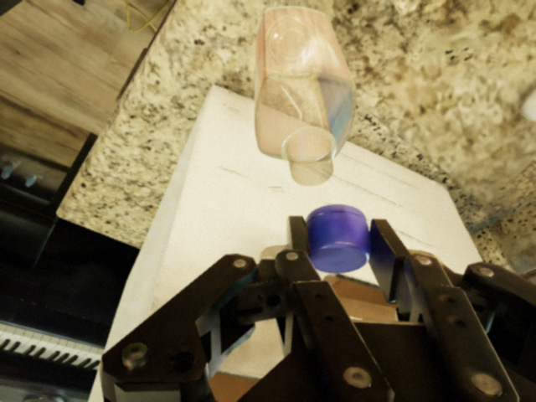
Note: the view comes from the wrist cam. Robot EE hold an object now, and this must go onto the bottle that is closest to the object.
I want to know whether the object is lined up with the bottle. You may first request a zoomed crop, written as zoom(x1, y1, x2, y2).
zoom(230, 100, 400, 270)
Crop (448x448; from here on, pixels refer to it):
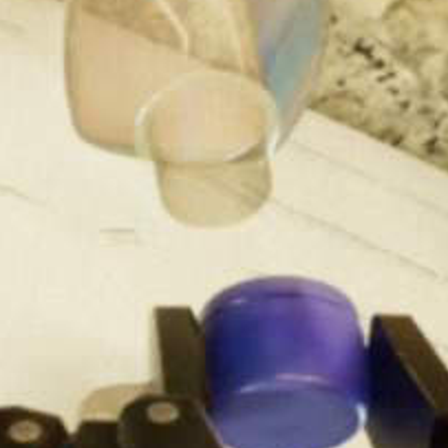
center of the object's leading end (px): (275, 320)
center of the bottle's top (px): (215, 189)
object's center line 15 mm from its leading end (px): (281, 391)
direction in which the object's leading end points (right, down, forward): [0.04, -0.80, 0.60]
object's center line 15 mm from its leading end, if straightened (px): (288, 385)
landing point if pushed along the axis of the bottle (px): (253, 210)
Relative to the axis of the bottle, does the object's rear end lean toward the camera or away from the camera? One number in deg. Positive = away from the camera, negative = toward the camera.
6.5
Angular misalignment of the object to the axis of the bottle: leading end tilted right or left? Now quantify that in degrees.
5.1 deg right
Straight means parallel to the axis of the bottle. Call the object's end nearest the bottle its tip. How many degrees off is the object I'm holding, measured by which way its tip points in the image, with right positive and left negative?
5.1°
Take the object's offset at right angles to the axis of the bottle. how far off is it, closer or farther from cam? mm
farther, 7.7 mm
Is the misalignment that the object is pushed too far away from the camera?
Yes
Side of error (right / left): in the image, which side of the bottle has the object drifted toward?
Right
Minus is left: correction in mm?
-6.9 mm
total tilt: 8.2 deg
